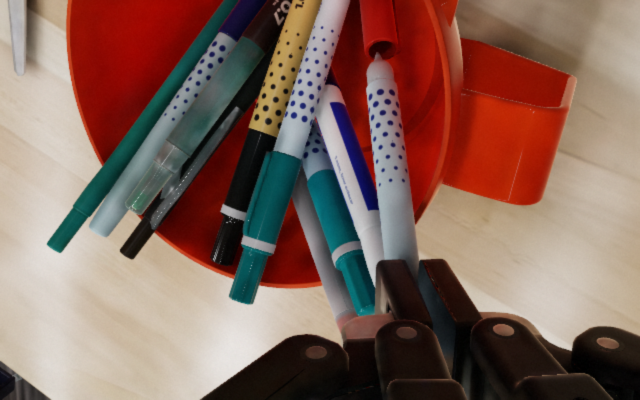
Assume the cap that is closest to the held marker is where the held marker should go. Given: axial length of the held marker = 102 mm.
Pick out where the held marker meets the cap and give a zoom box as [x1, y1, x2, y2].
[330, 20, 450, 140]
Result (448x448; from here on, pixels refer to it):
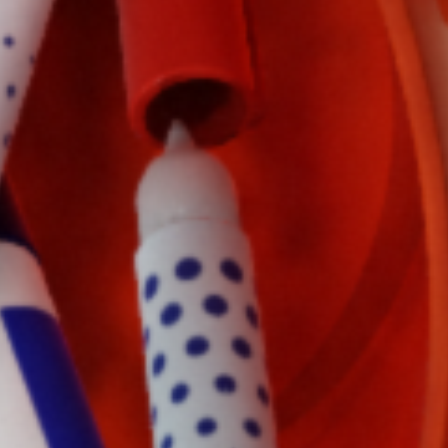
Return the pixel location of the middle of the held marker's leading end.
(177, 122)
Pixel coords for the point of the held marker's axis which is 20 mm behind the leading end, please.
(198, 301)
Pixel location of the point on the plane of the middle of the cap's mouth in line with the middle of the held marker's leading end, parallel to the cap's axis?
(176, 115)
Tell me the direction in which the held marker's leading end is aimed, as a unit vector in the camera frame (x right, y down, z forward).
[-0.05, -0.88, 0.48]
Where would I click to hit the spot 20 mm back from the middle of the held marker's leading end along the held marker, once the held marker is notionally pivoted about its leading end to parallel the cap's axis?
(198, 302)
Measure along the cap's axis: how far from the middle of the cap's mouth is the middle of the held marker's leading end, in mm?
0.9 mm
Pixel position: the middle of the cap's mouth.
(195, 113)
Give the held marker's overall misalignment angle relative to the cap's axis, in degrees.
0
